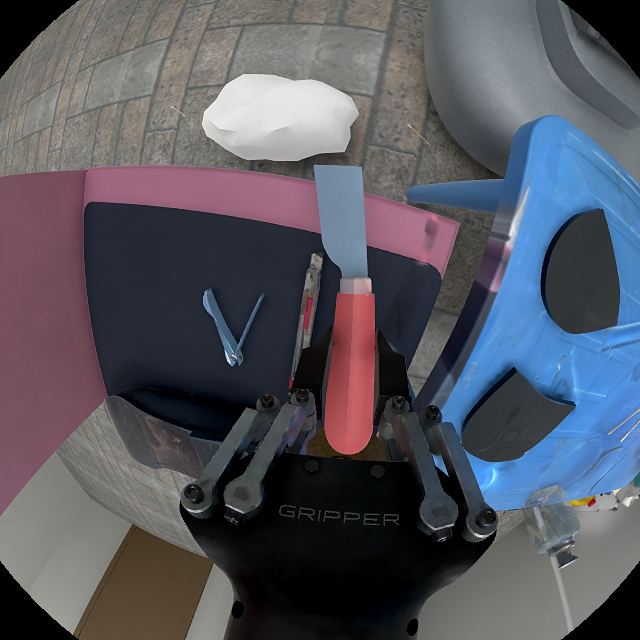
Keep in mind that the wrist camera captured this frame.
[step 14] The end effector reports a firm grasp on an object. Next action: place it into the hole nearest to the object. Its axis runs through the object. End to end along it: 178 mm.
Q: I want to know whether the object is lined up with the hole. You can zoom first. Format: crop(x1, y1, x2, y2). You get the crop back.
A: crop(220, 280, 460, 520)
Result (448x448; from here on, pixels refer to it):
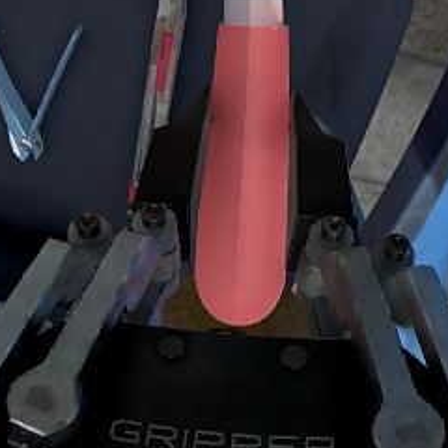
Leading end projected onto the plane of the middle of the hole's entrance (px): (229, 340)
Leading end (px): (237, 316)
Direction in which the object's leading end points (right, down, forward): [0.01, 0.98, 0.20]

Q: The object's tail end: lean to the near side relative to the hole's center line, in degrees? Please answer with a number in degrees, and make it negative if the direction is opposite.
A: -10.1
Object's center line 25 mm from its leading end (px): (240, 259)
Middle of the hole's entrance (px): (236, 336)

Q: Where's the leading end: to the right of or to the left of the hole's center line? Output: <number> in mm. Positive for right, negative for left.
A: -2.0

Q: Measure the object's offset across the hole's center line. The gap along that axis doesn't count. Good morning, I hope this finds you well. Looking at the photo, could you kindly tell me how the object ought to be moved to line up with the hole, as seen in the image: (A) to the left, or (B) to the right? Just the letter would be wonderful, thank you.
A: B

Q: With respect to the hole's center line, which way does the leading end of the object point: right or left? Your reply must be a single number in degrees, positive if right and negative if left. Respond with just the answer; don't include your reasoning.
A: 10.4

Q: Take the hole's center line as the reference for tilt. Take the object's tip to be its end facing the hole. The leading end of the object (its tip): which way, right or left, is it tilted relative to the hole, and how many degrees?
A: Right, 10.4°
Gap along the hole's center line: 15.2 mm
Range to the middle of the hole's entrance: 20.7 cm
